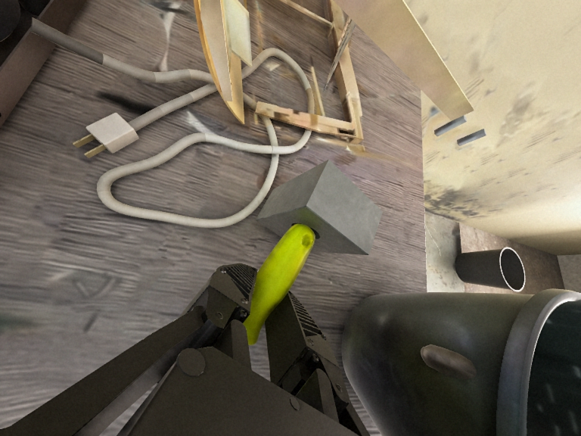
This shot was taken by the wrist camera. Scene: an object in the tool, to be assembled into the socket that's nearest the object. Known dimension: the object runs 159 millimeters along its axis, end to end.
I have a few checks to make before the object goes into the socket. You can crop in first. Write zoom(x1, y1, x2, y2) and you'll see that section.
zoom(190, 190, 380, 380)
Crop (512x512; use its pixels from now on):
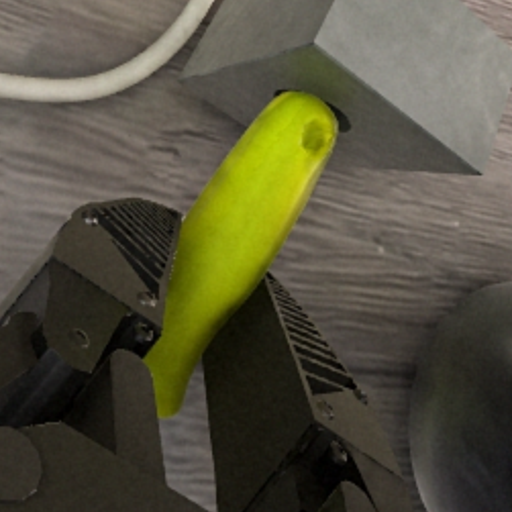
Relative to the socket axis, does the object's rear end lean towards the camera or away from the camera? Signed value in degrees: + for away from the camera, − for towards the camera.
2
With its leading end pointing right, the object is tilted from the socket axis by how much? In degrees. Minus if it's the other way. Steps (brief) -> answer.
Leading end at [316, 101]
50 mm back along its center line: [221, 250]
If it were straight, that would be at [241, 262]
The difference has a component of 23.4 px left
At about 3.76 px/mm, that's 23.4 / 3.76 = 6.2 mm
Its rear end leans asin(6.2 / 50) = 7° that way, so its leading end points right
Final answer: 7
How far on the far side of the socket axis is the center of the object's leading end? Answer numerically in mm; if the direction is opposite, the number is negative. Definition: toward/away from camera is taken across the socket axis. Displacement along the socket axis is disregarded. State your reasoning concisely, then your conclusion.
Leading end at [316, 101], socket at [312, 111]
Gap along the axis ≈ 0.7 mm
Pushed straight in, it lands at [316, 99]
Its miss has a component of 12.5 px towards the camera
Scale that way ≈ 1.1 px/mm
Offset = 12.5 / 1.1 = 11.4 mm
Final answer: -11.4
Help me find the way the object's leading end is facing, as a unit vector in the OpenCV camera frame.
[0.54, -0.79, 0.31]
